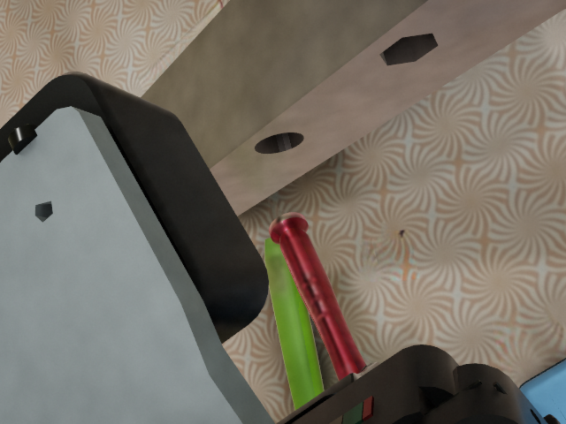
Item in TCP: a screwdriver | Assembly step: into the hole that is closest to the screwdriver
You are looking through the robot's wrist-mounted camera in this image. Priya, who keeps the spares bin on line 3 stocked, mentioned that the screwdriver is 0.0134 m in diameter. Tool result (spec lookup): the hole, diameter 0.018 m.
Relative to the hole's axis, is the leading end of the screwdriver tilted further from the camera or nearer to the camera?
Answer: further
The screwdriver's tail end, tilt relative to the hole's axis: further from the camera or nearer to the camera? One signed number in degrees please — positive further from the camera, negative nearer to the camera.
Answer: -25
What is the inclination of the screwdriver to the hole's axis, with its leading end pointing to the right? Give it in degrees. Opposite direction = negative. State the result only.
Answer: -8
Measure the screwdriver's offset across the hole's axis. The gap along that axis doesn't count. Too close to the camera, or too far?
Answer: Too close.
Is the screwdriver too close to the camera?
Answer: Yes.
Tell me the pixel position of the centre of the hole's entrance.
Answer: (279, 143)
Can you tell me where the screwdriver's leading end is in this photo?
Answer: (286, 224)
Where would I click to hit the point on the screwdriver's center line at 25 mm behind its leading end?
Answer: (311, 279)
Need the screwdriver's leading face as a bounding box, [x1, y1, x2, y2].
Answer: [267, 209, 304, 237]
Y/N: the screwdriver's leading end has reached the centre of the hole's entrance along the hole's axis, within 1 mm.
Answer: no
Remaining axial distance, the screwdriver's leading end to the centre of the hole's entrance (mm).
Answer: 29.9 mm
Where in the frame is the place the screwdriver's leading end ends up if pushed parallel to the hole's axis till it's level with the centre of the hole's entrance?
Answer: (267, 144)
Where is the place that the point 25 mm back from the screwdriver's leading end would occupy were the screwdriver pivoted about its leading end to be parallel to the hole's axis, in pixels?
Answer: (303, 294)
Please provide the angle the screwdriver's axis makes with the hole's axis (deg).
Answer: 27 degrees
